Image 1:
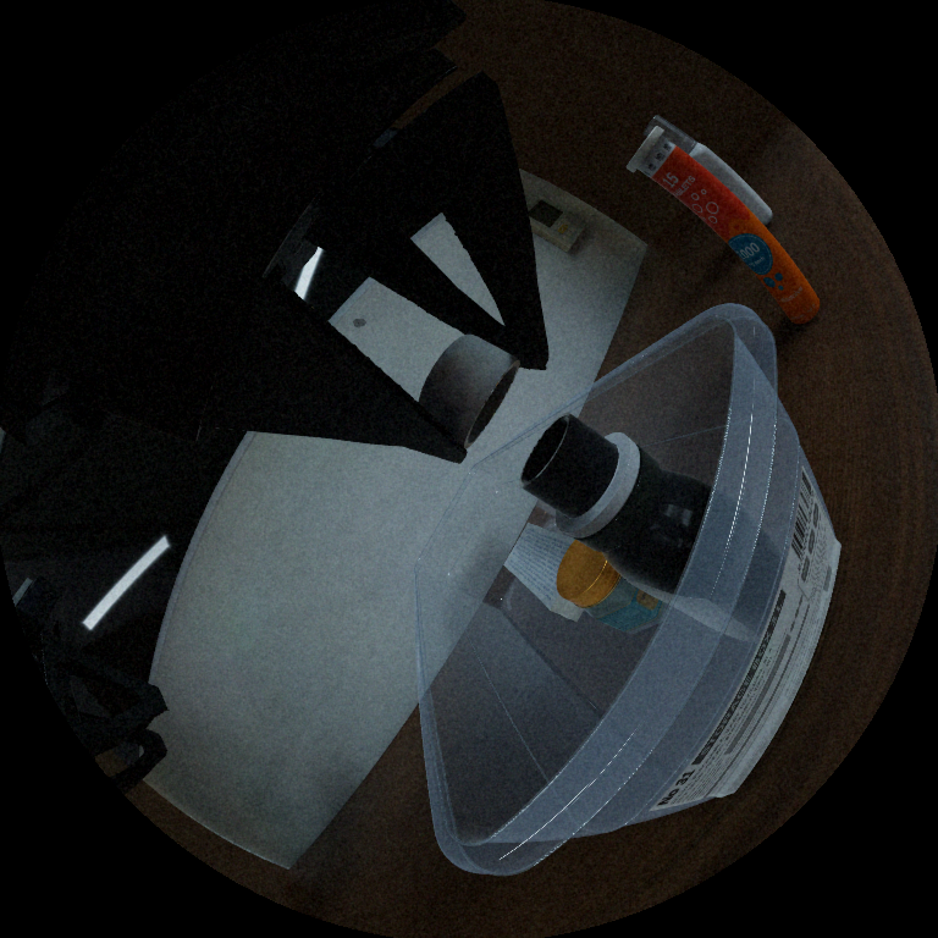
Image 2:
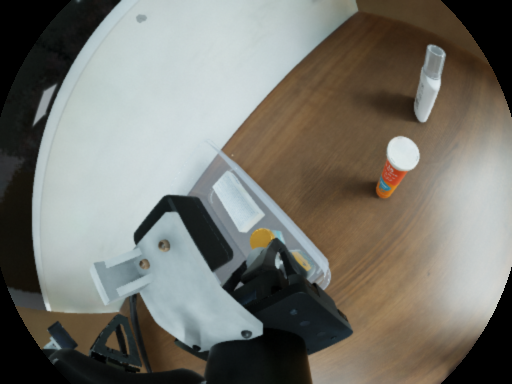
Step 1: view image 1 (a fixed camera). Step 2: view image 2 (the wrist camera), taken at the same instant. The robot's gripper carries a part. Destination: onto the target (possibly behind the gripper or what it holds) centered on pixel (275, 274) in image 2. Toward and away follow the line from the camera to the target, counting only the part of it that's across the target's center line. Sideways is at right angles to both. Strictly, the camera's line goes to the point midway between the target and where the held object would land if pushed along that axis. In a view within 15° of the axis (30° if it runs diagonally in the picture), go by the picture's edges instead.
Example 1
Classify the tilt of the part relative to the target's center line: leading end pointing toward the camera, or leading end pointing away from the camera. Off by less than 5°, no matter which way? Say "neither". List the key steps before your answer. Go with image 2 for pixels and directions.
Leading end at (266, 263)
10 mm back along its center line: (261, 262)
If it were straight, that would be at (262, 264)
The difference has a component of 0.1 px away from the camera
At about 0.9 px/mm, that's 0.1 / 0.9 = 0.1 mm
Its rear end leans asin(0.1 / 10) = 1° that way, so its leading end points toward the camera
=> neither

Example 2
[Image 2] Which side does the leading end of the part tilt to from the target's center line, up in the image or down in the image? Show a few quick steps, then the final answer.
Leading end at (266, 263)
10 mm back along its center line: (261, 262)
If it were straight, that would be at (262, 264)
The difference has a component of 1.9 px up in the image
At about 1.0 px/mm, that's 1.9 / 1.0 = 1.9 mm
Its rear end leans asin(1.9 / 10) = 11° that way, so its leading end points down in the image
=> Down
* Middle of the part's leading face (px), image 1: (492, 405)
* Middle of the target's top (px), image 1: (544, 449)
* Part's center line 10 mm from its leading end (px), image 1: (463, 387)
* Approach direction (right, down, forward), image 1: [0.85, 0.52, 0.10]
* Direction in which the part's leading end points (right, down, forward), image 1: [0.84, 0.54, -0.10]
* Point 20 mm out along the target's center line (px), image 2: (267, 278)
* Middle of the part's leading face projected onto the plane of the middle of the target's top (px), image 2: (273, 261)
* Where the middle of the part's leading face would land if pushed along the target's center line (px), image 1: (538, 434)
